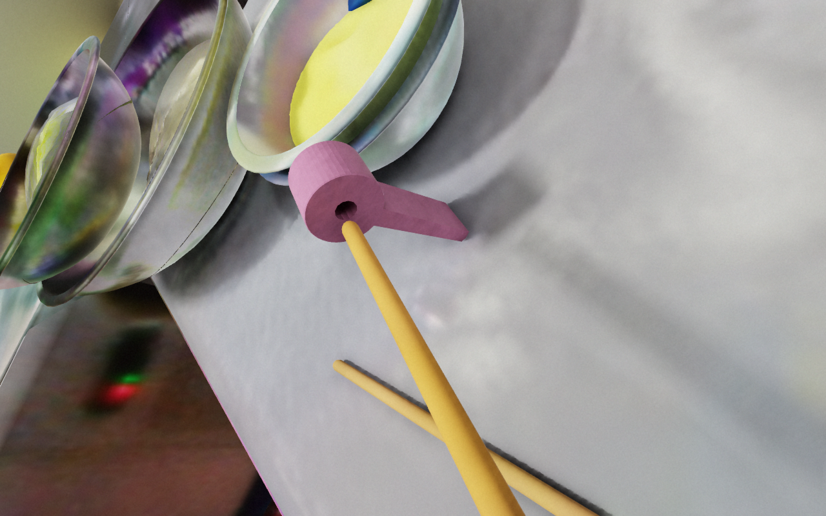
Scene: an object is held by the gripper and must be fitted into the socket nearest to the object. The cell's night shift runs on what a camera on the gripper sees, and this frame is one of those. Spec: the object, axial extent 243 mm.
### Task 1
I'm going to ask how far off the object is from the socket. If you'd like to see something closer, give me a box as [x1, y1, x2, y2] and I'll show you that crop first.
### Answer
[300, 180, 410, 290]
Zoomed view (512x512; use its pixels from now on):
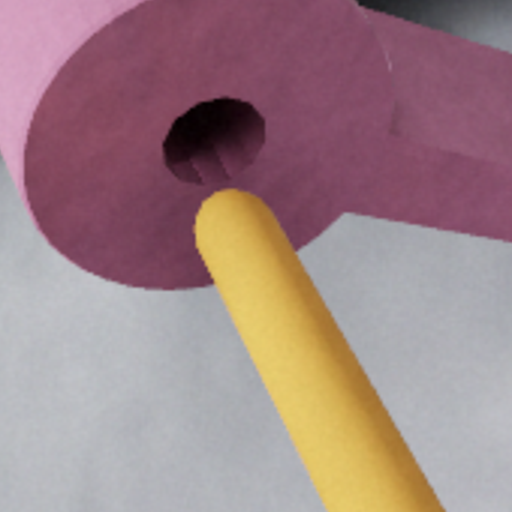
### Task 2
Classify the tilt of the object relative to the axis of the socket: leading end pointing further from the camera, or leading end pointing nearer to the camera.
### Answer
further
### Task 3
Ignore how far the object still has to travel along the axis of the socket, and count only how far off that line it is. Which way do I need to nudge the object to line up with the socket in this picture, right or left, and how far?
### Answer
Right, 2.0 mm
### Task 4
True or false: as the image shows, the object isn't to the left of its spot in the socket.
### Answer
False
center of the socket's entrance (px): (214, 142)
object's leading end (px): (228, 217)
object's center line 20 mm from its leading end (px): (300, 352)
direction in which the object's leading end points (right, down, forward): [-0.38, -0.55, 0.74]
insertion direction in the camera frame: [-0.42, -0.66, 0.63]
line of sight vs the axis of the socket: 41.3°
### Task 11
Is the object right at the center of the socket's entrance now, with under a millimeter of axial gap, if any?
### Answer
no
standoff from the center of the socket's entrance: 8.4 mm
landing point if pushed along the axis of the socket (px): (195, 156)
